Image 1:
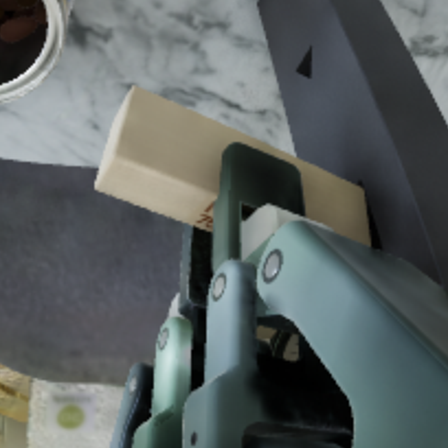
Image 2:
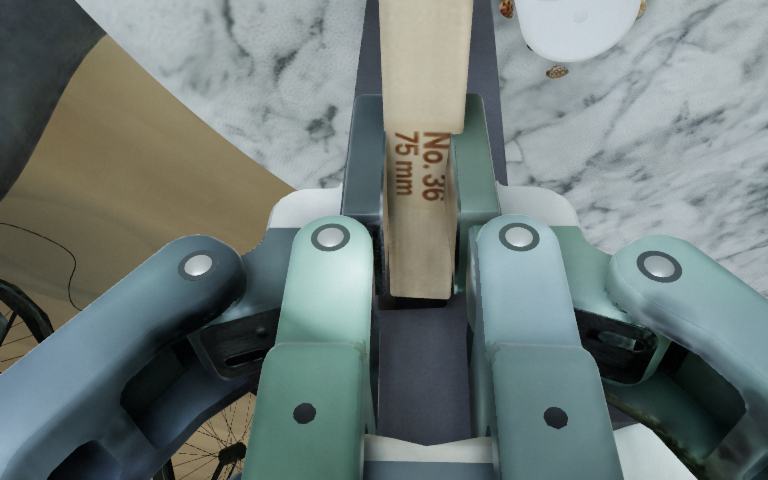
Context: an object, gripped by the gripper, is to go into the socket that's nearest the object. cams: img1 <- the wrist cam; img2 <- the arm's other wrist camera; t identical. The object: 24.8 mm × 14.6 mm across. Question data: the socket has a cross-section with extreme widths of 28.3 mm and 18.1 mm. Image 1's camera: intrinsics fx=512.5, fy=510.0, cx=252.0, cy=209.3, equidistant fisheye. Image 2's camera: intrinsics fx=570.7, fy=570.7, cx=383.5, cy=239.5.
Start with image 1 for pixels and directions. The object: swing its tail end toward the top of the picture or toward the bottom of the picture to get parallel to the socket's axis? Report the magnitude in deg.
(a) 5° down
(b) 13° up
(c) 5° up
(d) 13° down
d
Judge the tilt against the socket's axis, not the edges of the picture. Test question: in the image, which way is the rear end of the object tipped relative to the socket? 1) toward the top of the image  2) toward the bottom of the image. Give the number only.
1
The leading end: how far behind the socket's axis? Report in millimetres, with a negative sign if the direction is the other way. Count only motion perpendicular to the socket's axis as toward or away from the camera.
-4.4
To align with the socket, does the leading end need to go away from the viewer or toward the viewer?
Away
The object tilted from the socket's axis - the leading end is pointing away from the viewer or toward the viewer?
Away
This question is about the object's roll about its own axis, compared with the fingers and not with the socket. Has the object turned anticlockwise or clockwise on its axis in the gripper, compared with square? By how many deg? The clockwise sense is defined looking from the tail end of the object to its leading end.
Clockwise, 4°
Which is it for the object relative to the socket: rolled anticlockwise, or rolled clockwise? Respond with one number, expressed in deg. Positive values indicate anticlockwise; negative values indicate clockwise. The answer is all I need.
-1
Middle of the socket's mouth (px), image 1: (357, 231)
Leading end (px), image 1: (353, 233)
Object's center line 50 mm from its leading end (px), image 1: (202, 171)
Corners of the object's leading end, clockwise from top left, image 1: (335, 212), (364, 188), (374, 257), (340, 279)
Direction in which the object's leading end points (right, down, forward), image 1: [0.85, 0.34, 0.40]
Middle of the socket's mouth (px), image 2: (413, 262)
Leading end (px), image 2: (422, 261)
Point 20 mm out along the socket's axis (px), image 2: (399, 217)
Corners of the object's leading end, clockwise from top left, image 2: (398, 227), (452, 229), (450, 301), (390, 297)
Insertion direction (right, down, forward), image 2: [0.20, 0.57, 0.80]
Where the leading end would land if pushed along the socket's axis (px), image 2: (425, 270)
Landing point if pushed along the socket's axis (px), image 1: (365, 234)
